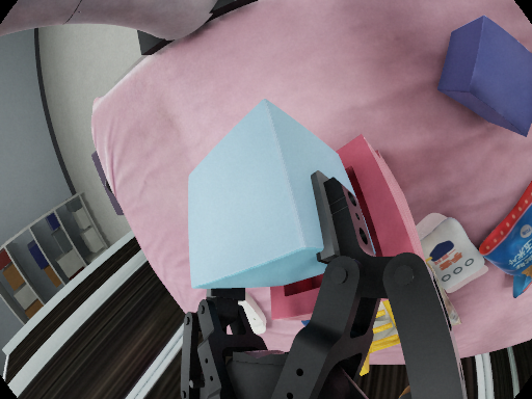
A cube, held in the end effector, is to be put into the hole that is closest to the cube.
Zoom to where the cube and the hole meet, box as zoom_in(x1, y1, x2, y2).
zoom_in(180, 90, 480, 390)
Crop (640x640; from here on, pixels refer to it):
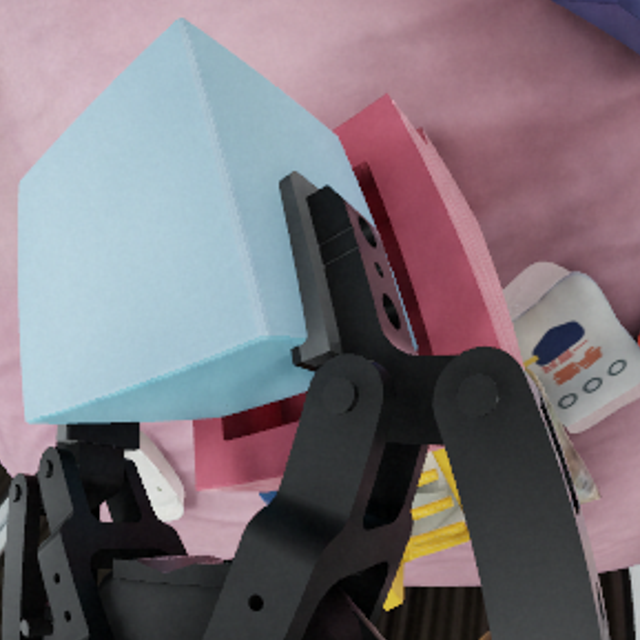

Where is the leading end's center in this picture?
[280, 282]

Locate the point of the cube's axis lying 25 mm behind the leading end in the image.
[230, 268]

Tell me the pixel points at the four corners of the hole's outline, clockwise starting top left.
[209, 258], [366, 159], [437, 371], [223, 441]

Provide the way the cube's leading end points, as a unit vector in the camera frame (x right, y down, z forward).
[0.70, 0.23, 0.67]

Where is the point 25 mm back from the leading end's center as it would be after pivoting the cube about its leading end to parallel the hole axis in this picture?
[226, 253]

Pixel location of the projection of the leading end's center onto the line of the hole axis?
[285, 296]

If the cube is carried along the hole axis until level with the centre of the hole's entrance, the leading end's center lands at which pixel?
[294, 289]

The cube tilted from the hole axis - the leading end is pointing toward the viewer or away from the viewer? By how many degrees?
Away, 8 degrees

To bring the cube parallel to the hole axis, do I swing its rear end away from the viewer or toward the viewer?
Away

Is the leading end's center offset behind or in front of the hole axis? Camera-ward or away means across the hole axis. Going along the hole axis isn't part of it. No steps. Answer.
Behind

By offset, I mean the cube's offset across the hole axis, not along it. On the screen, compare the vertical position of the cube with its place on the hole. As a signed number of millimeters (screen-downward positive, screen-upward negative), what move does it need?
+3.1 mm

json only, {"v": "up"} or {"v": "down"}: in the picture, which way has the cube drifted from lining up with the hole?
{"v": "up"}

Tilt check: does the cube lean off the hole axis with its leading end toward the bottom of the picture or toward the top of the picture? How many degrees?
Up, 7 degrees

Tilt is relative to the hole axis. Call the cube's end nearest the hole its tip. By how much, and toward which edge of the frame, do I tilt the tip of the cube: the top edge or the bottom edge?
7° toward the bottom edge
